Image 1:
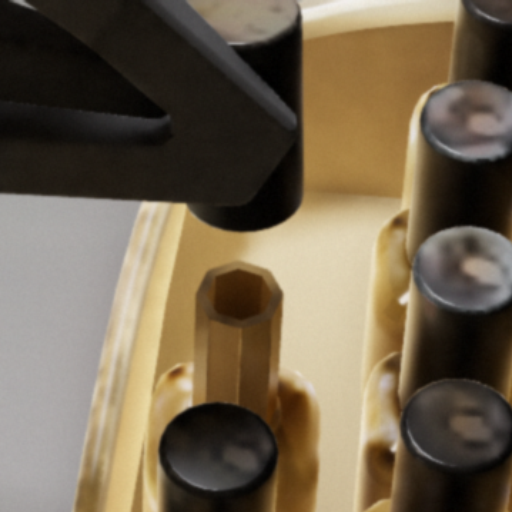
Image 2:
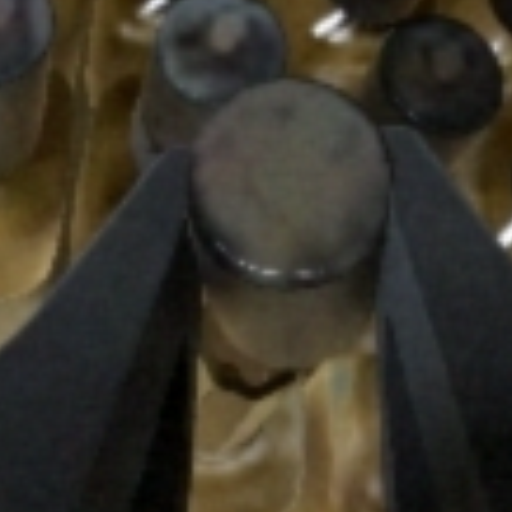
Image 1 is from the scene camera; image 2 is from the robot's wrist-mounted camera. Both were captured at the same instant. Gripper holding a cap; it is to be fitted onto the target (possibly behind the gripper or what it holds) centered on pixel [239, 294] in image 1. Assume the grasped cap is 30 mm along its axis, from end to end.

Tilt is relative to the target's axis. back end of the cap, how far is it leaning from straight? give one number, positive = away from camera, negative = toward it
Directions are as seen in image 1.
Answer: +13°
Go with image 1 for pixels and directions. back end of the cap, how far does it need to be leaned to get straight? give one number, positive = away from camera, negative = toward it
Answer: -13°
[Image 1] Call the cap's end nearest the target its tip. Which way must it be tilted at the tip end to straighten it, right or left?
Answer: left
